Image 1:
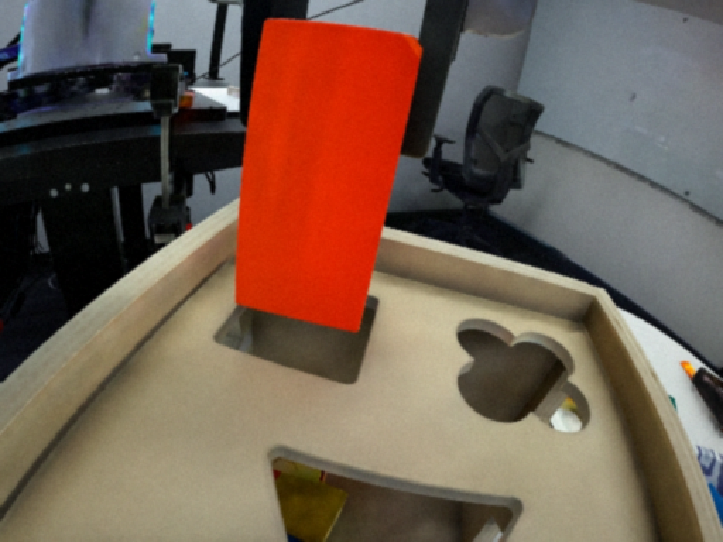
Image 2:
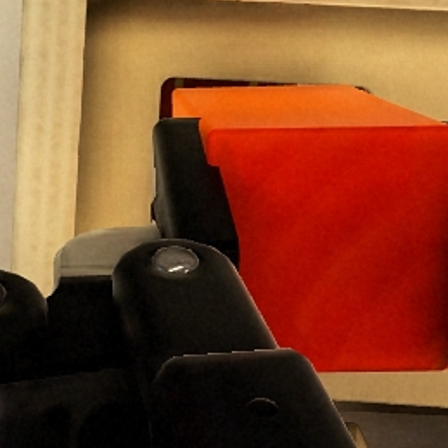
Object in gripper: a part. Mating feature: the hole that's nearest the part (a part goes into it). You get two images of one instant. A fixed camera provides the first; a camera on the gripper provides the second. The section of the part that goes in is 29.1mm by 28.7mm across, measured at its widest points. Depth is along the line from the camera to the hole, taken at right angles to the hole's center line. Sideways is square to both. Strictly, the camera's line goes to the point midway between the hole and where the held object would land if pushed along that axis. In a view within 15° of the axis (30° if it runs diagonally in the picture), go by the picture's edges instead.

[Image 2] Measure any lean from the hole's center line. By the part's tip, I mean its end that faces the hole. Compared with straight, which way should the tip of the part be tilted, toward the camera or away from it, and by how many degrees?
Toward the camera, 4°

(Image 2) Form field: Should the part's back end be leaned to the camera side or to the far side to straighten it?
The back end should be leaned 4° to the far side.

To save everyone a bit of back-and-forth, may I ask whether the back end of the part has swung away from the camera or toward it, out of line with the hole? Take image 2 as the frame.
Toward

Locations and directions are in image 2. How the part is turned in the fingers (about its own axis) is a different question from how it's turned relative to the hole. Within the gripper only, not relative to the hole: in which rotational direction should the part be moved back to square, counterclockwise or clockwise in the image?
Clockwise

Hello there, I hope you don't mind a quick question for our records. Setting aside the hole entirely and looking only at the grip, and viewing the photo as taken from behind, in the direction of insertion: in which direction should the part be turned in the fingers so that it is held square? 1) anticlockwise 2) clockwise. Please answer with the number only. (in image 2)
2

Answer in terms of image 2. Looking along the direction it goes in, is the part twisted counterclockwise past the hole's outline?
Yes.

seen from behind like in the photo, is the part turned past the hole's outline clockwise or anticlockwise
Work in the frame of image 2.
anticlockwise

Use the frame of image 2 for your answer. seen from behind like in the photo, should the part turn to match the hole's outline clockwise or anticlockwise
clockwise

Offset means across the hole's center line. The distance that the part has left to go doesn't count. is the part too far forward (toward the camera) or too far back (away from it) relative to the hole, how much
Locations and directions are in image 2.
too far forward, 3 mm

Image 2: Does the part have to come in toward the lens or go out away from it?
out
